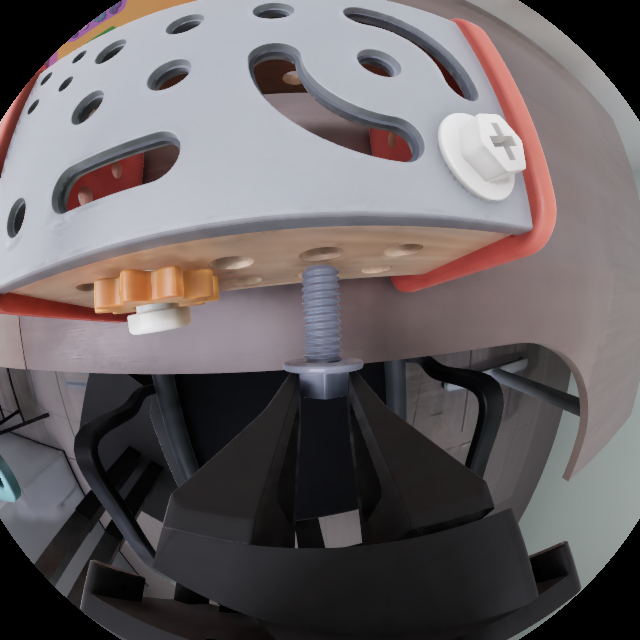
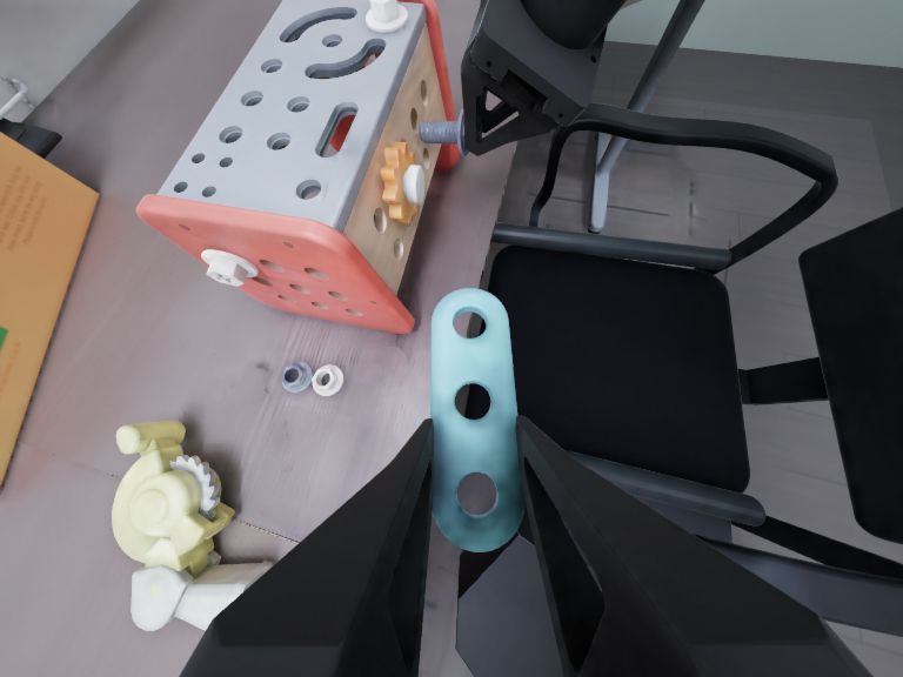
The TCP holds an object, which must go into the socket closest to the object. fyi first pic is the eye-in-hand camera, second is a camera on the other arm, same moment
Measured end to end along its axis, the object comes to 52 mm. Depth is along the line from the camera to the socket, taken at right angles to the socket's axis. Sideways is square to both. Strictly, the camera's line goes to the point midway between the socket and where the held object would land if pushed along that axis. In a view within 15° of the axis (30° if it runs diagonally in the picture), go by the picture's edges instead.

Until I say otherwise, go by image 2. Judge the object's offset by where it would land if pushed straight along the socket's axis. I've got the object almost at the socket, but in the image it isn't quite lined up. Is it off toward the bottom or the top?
bottom
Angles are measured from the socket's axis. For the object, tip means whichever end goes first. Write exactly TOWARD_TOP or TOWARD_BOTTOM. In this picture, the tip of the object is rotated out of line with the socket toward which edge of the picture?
TOWARD_TOP
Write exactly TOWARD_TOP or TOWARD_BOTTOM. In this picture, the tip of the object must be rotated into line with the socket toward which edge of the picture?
TOWARD_BOTTOM
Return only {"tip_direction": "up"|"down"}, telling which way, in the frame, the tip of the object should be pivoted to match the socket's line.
{"tip_direction": "down"}
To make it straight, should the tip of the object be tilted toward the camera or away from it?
The tip should be tilted 4° toward the camera.
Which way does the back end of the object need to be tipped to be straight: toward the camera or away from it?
The back end needs to be tipped away from the camera.
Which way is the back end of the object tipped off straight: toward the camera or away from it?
The back end is tipped toward the camera.
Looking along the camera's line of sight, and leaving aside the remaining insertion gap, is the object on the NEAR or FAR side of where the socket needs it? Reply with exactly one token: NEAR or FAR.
FAR
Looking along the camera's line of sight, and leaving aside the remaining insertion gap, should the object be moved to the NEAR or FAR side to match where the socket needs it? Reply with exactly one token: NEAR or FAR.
NEAR
